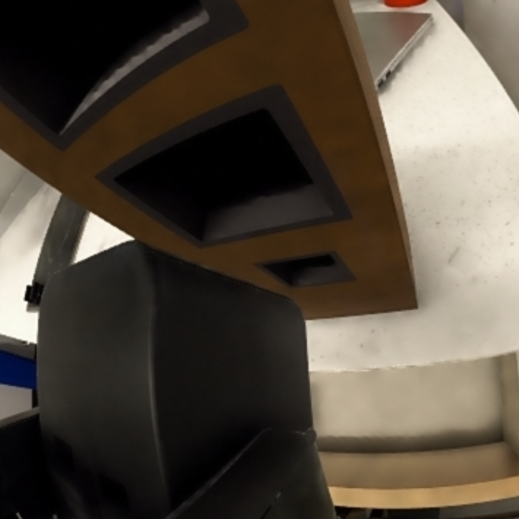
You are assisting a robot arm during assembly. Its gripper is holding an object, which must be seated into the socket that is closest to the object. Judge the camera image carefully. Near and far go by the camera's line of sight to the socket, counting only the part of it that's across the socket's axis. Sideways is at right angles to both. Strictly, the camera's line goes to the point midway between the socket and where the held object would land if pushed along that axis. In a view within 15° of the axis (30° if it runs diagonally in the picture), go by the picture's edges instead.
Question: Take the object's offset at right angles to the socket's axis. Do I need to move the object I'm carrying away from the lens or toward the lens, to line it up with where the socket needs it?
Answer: I need to move it away from the lens.

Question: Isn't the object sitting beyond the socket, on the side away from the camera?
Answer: No

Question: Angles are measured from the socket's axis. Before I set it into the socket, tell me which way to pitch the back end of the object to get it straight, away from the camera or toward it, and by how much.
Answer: Toward the camera by 4°

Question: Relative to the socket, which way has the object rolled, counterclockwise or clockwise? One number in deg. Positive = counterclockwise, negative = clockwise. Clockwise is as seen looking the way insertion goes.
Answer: 1

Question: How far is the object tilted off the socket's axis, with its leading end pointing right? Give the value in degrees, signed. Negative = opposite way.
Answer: -5

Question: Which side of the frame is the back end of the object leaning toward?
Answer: Right

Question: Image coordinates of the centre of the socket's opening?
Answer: (221, 194)

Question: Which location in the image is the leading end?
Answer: (163, 283)

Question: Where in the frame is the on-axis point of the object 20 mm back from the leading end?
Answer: (162, 381)

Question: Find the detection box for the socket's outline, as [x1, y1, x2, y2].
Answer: [112, 106, 334, 242]

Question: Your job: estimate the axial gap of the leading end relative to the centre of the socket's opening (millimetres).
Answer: 27.5 mm

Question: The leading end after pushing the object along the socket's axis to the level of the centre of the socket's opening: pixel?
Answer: (188, 176)
